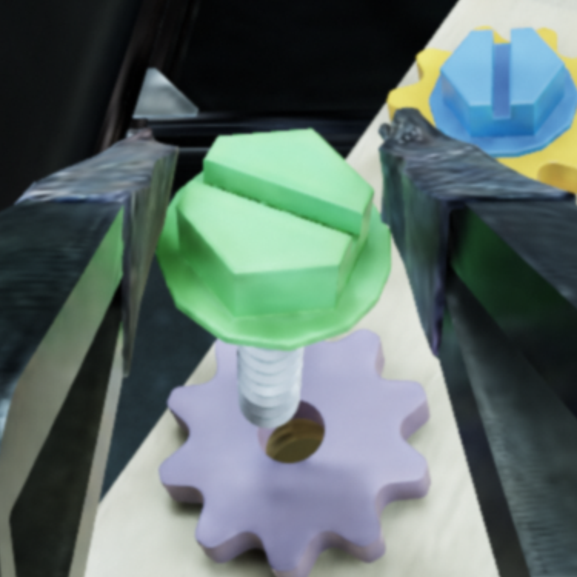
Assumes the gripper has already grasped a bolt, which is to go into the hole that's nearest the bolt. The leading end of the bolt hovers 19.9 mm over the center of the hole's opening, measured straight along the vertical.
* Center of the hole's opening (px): [290, 430]
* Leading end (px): [268, 401]
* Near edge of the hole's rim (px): [303, 460]
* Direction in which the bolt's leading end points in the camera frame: [0.01, 0.64, 0.77]
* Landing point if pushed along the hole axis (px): [288, 449]
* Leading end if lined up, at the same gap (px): [271, 381]
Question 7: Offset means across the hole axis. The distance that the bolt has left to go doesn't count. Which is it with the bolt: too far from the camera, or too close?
Too close to the camera, 4 mm.
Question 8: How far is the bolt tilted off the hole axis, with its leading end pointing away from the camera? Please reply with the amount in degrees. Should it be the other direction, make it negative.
5
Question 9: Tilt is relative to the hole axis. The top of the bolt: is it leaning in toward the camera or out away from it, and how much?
In toward the camera, 5 degrees
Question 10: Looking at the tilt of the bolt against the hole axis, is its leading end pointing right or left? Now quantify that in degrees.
Left, 11 degrees
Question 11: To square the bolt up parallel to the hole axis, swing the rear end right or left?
Left
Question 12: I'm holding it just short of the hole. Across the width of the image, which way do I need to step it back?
To the right.
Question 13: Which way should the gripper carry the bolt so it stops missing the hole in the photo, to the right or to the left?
It should carry it to the right.
